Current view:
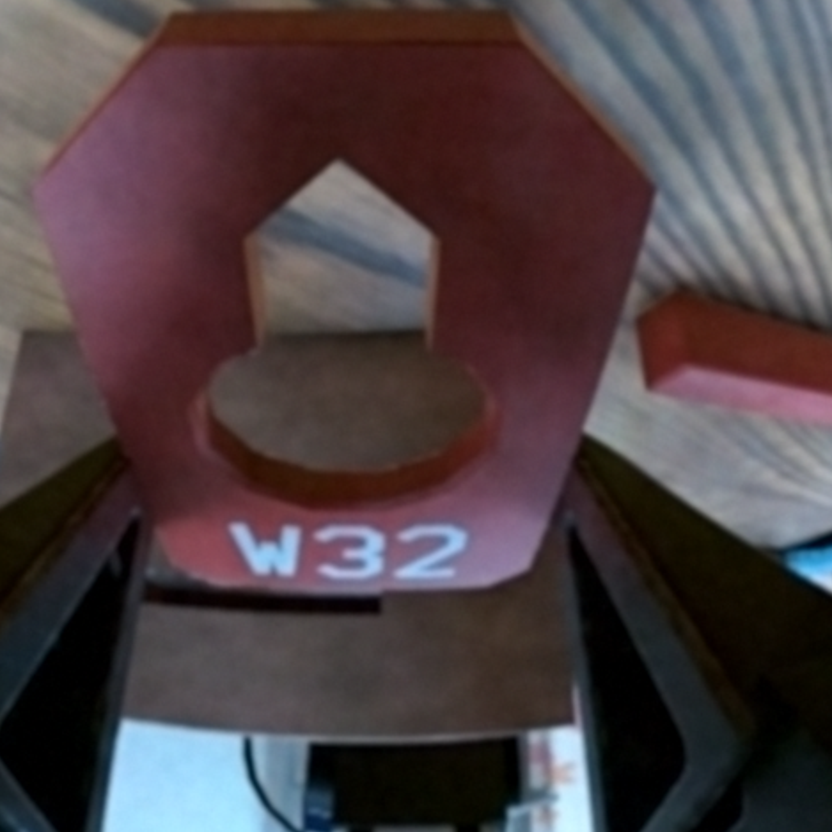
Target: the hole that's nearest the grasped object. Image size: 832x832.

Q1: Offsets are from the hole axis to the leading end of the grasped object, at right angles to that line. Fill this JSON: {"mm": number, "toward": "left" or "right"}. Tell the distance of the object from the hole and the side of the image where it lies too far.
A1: {"mm": 25.1, "toward": "right"}
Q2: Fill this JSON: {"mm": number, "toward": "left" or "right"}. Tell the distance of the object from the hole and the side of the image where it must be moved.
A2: {"mm": 25.1, "toward": "left"}
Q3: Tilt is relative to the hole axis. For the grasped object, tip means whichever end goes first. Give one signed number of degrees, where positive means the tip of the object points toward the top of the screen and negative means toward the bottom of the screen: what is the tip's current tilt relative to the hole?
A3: -16.7
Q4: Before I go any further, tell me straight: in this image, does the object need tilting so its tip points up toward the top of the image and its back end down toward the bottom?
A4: Yes
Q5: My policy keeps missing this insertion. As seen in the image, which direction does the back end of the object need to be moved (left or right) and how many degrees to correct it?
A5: Left, 4.4 degrees
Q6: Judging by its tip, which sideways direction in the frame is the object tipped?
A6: Left
